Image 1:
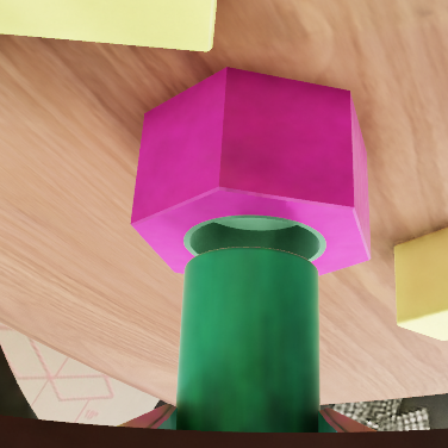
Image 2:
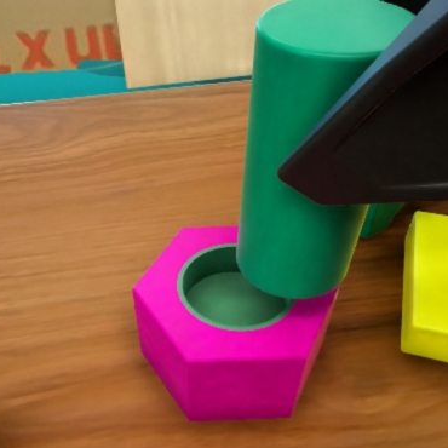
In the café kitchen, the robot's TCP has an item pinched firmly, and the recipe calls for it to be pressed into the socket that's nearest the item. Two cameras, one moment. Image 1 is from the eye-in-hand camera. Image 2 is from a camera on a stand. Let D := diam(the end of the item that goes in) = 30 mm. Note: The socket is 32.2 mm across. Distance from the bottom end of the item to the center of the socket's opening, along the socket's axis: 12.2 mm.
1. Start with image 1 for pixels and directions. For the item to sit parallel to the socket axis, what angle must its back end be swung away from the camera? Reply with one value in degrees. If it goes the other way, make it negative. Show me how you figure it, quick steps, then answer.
If it were straight, the item would be seen about 69° from end-on
It's seen about 69° from end-on
Its back end leans 69 - 69 = 0°
Final answer: 0
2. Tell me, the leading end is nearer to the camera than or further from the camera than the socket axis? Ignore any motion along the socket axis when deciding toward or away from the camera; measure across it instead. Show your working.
Image 1: leading end at (251, 270), socket at (254, 245)
Image 2: leading end at (291, 259), socket at (236, 283)
Let g be the gap along the axis, d the offset away from image 1's camera, and s the offset to the right in image 1
s ≈ -0.5 mm
In image 1 it looks 5.7 mm out along the axis: 0.92 g + 0.39 d = 5.7
In image 2 it looks 14.1 mm across the axis (right is positive): -0.99 d - 0.11 s = 14.1
Solving: g = 12.2 mm, d = -14.2 mm
Final answer: nearer
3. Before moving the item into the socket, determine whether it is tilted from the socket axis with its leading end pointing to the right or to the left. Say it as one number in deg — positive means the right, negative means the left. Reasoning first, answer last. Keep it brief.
Leading end at (251, 270)
30 mm back along its center line: (247, 402)
If it were straight, that would be at (246, 401)
The difference has a component of 0.9 px to the right
At about 4.82 px/mm, that's 0.9 / 4.82 = 0.2 mm
Its back end leans asin(0.2 / 30) = 0° that way
Final answer: 0
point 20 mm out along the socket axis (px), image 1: (251, 322)
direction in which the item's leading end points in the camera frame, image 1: [0.02, -0.81, 0.59]
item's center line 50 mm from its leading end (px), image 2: (323, 78)
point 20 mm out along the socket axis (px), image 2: (241, 231)
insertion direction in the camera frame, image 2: [0.03, 0.68, 0.74]
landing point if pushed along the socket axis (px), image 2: (285, 290)
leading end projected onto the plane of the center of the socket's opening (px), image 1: (253, 221)
